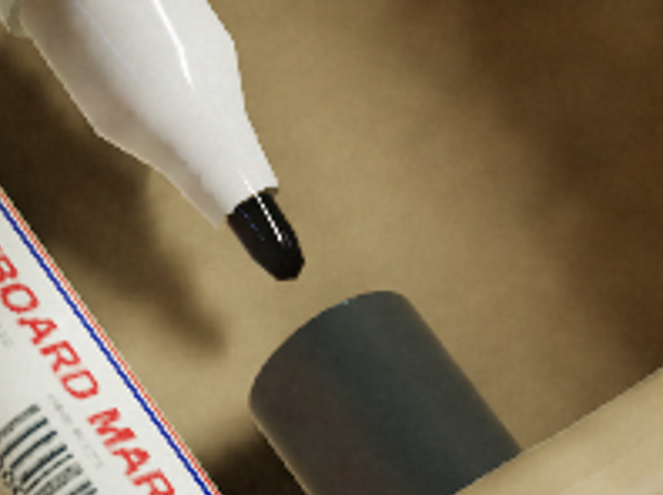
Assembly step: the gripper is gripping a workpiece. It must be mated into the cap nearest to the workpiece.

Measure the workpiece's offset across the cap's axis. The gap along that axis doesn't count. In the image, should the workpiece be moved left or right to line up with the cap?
Left

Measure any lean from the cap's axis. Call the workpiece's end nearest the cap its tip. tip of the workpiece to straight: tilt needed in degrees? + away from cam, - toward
-15°

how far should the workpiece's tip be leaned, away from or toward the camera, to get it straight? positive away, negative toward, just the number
-15°
